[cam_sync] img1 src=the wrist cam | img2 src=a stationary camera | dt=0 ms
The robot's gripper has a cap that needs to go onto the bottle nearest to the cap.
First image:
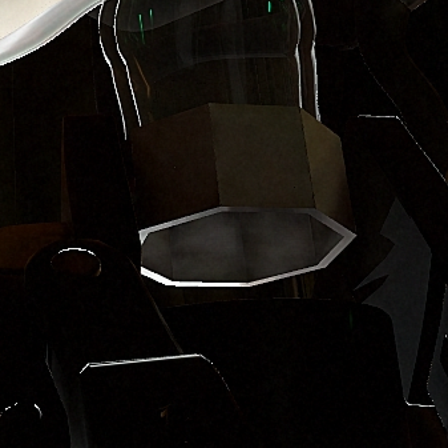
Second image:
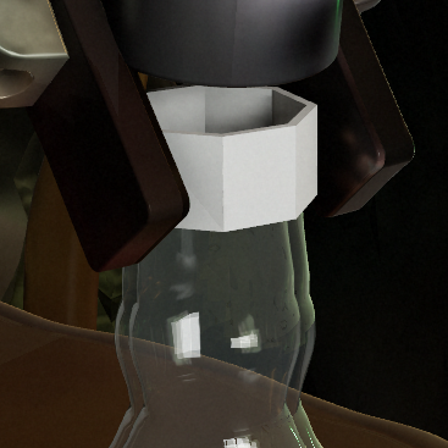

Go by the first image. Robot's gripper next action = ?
Swing the cap's tail end 7° to the near side, pivoting on its leading end. Then push it straight on.

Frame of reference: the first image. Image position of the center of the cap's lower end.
(247, 322)

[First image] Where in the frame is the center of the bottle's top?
(236, 249)

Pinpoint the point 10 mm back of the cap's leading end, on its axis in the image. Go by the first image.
(254, 404)

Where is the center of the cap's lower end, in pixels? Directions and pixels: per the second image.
(216, 44)

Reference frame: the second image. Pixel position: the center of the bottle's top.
(212, 107)

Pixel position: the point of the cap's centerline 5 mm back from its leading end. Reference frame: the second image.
(218, 11)

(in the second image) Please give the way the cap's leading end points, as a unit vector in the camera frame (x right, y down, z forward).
[-0.07, 0.90, 0.42]

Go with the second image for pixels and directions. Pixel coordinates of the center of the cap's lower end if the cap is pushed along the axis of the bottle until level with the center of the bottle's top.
(217, 108)

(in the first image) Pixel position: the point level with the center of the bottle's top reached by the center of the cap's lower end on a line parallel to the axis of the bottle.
(238, 251)
